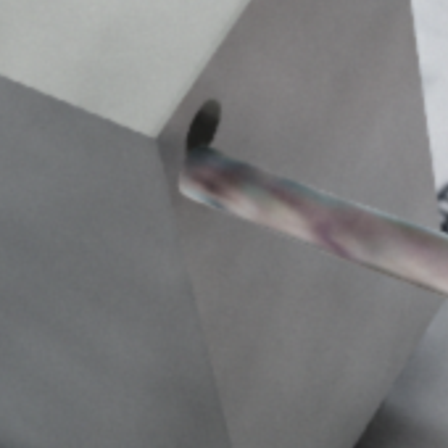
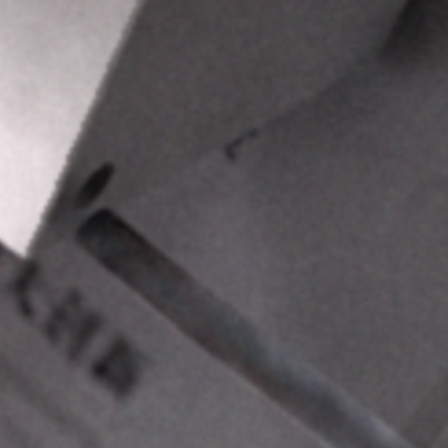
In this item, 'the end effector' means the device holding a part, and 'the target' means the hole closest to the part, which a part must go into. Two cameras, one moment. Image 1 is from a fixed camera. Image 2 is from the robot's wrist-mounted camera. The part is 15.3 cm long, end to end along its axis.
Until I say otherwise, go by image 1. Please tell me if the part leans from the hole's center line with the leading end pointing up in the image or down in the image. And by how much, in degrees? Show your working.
Leading end at [192, 169]
10 mm back along its center line: [291, 206]
If it were straight, that would be at [292, 210]
The difference has a component of 3.8 px up in the image
At about 11.63 px/mm, that's 3.8 / 11.63 = 0.3 mm
Its tail end leans asin(0.3 / 10) = 2° that way, so its leading end points down in the image
Answer: down, 2°
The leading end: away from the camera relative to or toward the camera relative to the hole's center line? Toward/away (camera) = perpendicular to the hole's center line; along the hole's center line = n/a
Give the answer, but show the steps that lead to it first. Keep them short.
Image 1: leading end at [192, 169], hole at [203, 129]
Image 2: leading end at [90, 225], hole at [94, 186]
Let g be the gap along the axis, d the offset away from image 1's camera, and s the offset downward in image 1
s ≈ 3.6 mm
In image 1 it looks 0.4 mm out along the axis: 0.92 g + 0.39 d = 0.4
In image 2 it looks 3.3 mm across the axis (down is positive): -0.91 d + 0.41 s = 3.3
Solving: g = 1.3 mm, d = -2.0 mm
Answer: toward
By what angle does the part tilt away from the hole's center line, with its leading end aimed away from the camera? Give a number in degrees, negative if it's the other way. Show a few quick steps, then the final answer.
Leading end at [192, 169]
10 mm back along its center line: [291, 206]
If it were straight, that would be at [292, 210]
The difference has a component of 2.1 px toward the camera
At about 4.15 px/mm, that's 2.1 / 4.15 = 0.5 mm
Its tail end leans asin(0.5 / 10) = 3° that way, so its leading end points away from the camera
Answer: 3
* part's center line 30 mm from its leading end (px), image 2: [325, 409]
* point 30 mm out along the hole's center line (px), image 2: [340, 365]
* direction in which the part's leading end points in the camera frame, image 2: [-0.80, -0.59, 0.13]
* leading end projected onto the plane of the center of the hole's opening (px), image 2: [80, 217]
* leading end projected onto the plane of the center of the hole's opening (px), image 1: [179, 164]
